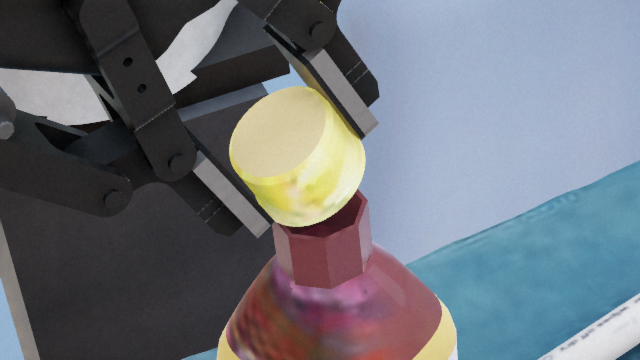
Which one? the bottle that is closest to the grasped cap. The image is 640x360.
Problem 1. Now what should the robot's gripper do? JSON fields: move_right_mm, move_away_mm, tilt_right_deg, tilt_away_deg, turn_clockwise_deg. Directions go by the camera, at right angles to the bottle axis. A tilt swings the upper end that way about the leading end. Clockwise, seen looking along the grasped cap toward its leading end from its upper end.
{"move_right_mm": 0.9, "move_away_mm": 0.1, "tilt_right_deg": 21, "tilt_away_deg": 12, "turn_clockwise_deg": 0}
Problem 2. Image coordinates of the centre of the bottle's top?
(318, 207)
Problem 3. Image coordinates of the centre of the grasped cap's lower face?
(311, 175)
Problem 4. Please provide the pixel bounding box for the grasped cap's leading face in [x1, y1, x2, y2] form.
[258, 124, 366, 226]
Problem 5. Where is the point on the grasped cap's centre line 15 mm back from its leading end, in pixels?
(289, 147)
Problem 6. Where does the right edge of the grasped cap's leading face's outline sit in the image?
(366, 156)
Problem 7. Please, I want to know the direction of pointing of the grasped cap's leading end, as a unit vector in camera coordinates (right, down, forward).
[0.41, 0.50, 0.77]
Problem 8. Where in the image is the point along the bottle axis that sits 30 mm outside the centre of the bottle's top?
(309, 127)
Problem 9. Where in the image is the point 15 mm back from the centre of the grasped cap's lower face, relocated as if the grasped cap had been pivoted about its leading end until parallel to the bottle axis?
(307, 135)
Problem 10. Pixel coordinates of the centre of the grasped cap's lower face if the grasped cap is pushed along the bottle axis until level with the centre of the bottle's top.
(315, 207)
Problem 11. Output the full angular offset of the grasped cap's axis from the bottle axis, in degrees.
24
